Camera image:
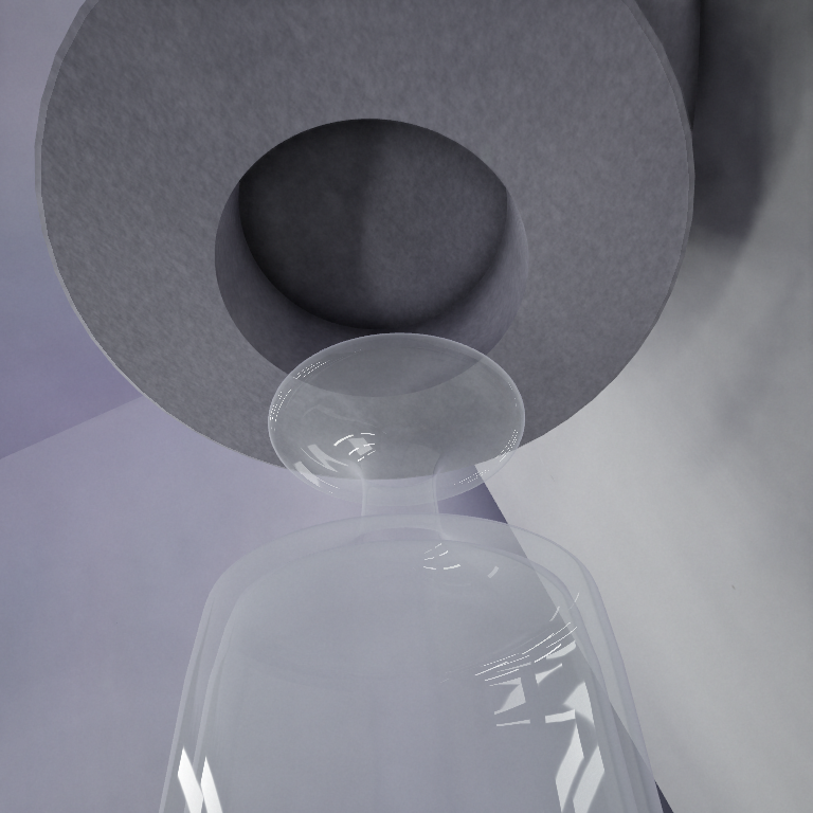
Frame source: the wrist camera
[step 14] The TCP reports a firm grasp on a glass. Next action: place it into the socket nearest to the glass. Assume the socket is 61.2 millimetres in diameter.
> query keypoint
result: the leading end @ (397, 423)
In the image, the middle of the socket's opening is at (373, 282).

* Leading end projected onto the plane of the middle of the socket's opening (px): (396, 401)

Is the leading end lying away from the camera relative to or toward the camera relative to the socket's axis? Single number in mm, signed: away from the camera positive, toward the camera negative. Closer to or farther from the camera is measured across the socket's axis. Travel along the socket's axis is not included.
+32

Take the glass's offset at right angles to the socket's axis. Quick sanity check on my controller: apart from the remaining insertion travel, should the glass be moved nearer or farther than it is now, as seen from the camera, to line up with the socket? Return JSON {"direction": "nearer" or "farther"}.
{"direction": "nearer"}
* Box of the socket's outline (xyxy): [215, 119, 528, 396]
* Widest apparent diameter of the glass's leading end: 252 px
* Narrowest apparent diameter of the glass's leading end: 163 px
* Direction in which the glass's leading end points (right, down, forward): [-0.04, -0.75, 0.67]

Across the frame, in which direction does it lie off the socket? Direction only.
right

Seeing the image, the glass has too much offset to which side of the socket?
The right
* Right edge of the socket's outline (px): (527, 281)
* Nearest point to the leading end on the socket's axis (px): (373, 302)

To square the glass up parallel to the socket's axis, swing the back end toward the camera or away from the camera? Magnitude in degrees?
5° toward

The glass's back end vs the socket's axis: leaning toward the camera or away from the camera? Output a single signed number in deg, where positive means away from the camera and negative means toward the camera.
+5
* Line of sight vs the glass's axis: 50°
